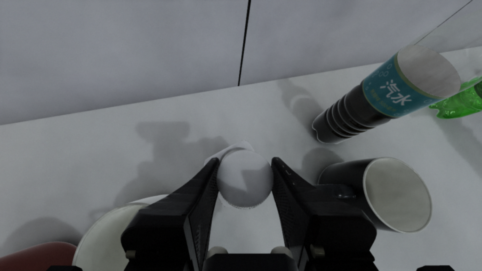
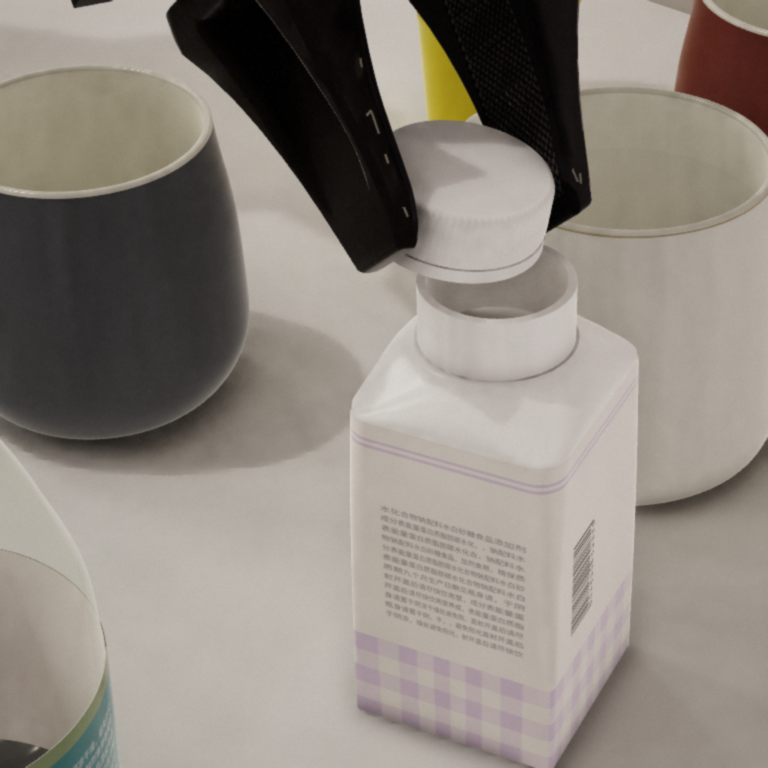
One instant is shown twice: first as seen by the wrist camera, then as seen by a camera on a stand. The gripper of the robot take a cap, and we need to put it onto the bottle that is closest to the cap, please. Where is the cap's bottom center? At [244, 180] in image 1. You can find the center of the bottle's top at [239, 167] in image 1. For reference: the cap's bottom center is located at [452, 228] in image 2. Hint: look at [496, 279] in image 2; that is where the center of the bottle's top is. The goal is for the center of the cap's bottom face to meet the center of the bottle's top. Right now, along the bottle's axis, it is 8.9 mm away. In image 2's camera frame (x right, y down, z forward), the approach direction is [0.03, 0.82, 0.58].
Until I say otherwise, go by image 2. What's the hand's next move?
Swing the cap's upper end 10° to the left and 3° further from the camera, pivoting on its bottom. Shift the cap 10.0 mm to the right and 7.6 mm nearer to the camera. Then slide it straight on.
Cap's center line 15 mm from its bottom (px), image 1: [244, 176]
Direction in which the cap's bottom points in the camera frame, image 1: [0.01, 0.47, 0.88]
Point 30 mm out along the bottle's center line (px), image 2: [497, 164]
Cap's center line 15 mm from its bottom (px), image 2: [463, 173]
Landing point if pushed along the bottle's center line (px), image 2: [453, 261]
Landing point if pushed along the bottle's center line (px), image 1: [243, 181]

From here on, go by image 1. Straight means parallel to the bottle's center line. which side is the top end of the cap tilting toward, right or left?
left

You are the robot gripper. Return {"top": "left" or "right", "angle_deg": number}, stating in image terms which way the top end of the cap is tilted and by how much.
{"top": "left", "angle_deg": 6}
